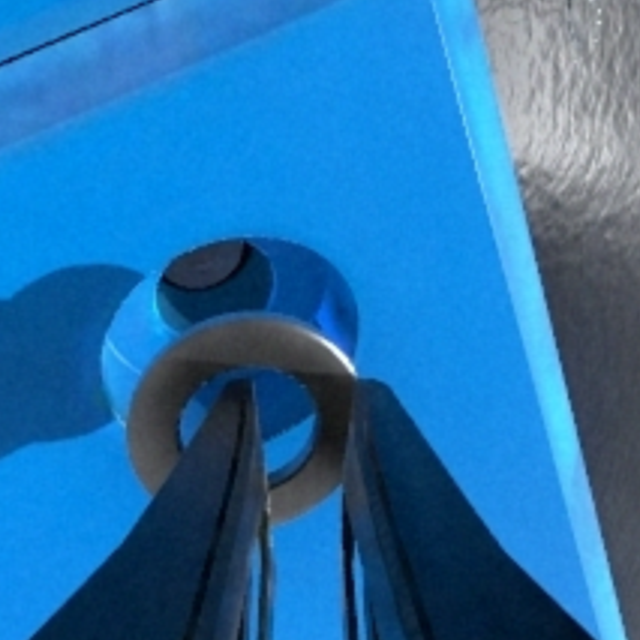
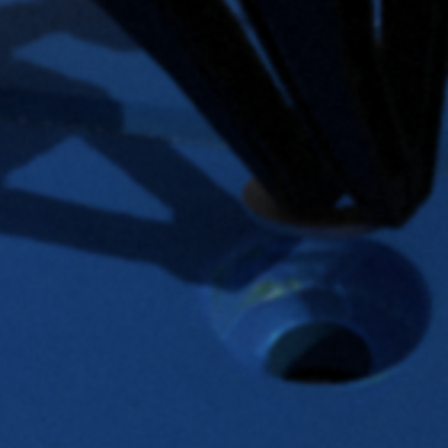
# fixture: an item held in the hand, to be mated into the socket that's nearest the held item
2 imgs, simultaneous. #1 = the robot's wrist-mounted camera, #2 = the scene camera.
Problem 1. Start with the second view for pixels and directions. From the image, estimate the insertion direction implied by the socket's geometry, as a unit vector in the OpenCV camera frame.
[0.03, 0.83, 0.56]
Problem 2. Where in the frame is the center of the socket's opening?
[321, 299]
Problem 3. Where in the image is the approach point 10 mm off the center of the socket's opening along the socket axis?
[321, 258]
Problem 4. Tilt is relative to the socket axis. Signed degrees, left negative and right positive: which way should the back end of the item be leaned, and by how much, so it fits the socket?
+2°
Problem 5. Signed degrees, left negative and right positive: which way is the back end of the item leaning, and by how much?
-2°
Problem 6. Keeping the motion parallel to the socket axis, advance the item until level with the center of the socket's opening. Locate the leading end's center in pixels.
[327, 278]
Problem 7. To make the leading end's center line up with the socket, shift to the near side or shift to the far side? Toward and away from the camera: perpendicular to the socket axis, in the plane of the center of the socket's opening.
near side
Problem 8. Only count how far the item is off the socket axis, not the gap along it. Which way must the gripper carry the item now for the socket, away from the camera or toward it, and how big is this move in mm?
Toward the camera, 5.9 mm.
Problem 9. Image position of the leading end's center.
[329, 199]
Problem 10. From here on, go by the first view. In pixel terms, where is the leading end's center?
[247, 417]
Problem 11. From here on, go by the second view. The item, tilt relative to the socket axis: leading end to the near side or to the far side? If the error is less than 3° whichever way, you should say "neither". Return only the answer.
near side
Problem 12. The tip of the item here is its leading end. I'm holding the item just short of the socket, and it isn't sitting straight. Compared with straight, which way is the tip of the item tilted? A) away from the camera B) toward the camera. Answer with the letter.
B
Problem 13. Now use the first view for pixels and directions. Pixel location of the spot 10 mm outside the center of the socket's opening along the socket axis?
[249, 399]
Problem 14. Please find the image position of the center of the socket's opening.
[235, 351]
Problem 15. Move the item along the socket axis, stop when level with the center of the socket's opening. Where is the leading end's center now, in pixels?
[219, 324]
